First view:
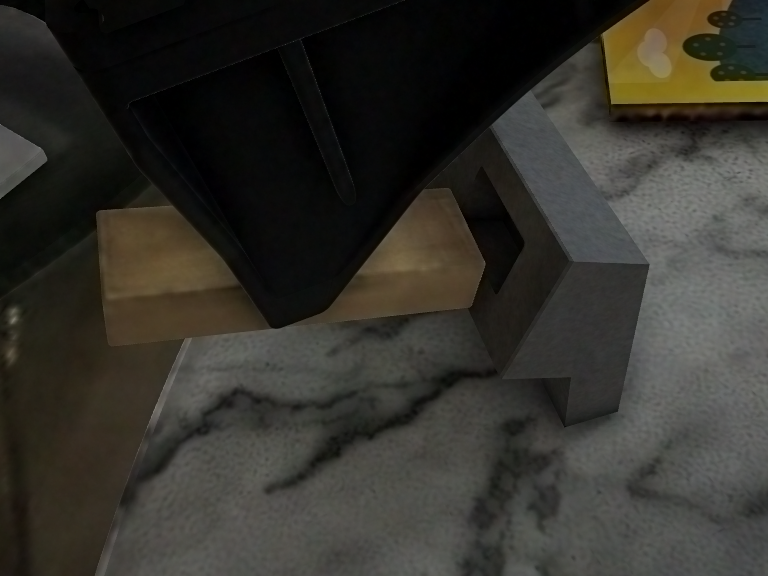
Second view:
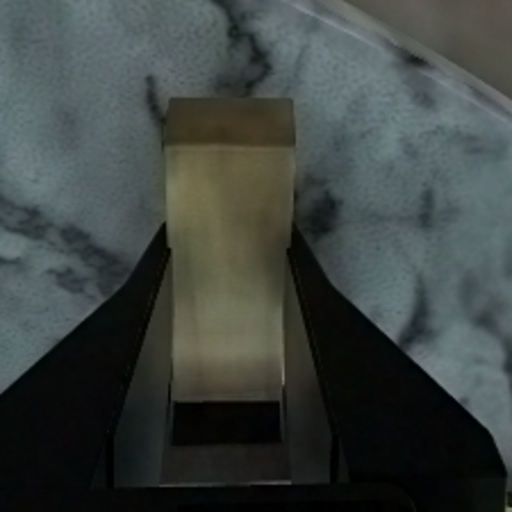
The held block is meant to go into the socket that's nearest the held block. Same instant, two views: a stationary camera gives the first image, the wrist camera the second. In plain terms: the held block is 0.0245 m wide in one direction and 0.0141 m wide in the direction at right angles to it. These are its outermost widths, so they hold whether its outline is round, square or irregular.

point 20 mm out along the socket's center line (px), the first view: x=405, y=224
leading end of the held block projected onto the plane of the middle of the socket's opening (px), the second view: x=229, y=383

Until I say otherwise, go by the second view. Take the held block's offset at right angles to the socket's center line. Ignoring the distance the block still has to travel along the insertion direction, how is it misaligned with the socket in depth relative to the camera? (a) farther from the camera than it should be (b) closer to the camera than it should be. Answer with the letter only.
a
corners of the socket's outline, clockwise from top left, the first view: x=481, y=164, x=525, y=243, x=496, y=296, x=456, y=217
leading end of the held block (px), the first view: x=461, y=246
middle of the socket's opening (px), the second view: x=226, y=409
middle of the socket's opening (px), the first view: x=488, y=229
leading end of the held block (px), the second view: x=229, y=374

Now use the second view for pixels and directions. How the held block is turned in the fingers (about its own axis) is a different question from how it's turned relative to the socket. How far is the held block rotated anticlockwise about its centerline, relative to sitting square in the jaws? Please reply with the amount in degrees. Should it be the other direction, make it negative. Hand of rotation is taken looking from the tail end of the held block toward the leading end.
-1

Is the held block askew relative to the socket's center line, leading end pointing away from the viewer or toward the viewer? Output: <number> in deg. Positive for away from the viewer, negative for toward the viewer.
-10

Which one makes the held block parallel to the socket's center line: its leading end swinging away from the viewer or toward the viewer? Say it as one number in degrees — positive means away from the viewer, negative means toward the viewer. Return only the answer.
10
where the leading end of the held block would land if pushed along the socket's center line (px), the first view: x=477, y=247
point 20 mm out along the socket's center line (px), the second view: x=226, y=366

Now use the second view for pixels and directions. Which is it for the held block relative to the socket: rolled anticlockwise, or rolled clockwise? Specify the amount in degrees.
clockwise, 1 deg
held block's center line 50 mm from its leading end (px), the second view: x=229, y=217
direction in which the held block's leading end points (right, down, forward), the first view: [0.95, -0.09, 0.29]

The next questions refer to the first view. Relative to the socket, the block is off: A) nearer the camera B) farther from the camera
B

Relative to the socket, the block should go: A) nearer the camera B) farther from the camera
A
